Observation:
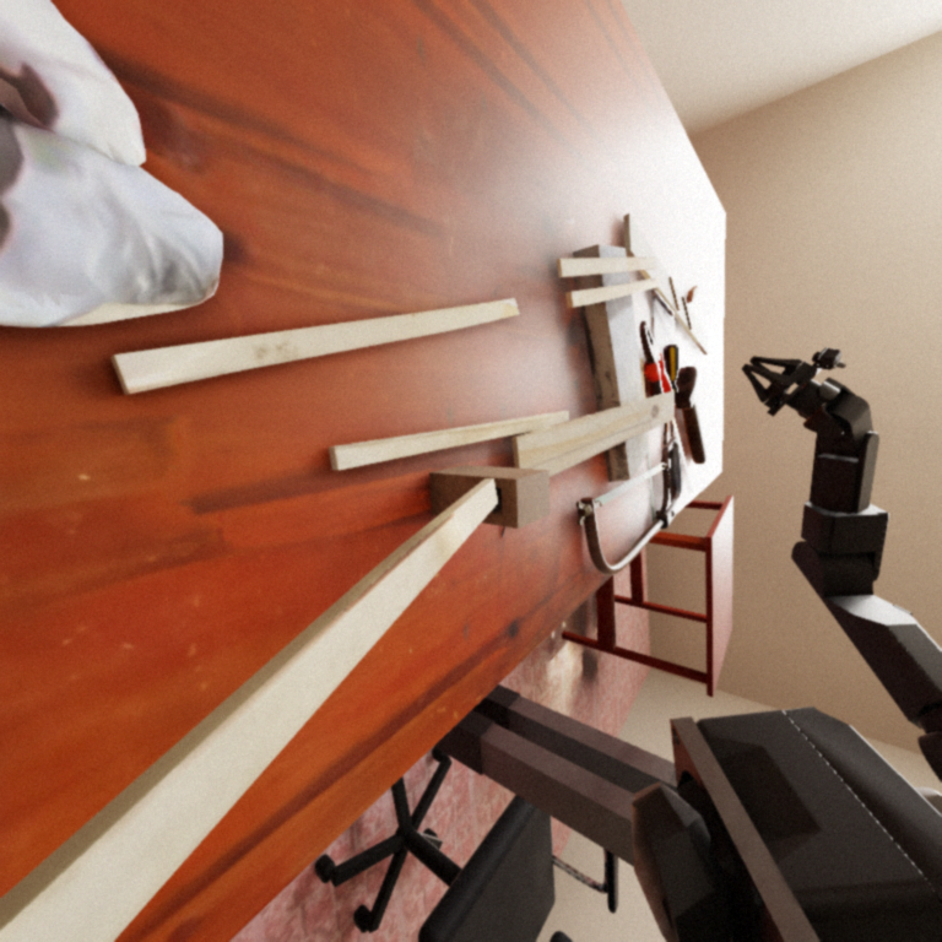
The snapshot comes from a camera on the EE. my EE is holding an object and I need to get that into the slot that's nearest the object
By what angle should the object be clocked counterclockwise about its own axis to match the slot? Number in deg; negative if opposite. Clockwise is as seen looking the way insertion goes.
-3.5

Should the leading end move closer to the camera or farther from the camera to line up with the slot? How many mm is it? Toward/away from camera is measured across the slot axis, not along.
Farther, 10.5 mm

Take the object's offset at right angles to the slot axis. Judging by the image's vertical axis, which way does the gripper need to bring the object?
Down

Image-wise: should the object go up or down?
Down

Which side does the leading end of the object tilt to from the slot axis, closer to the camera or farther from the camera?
Farther
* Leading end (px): x=491, y=490
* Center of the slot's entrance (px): x=496, y=500
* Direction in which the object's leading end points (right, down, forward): [0.37, -0.28, 0.89]
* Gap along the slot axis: 15.0 mm
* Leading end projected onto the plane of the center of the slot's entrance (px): x=505, y=486
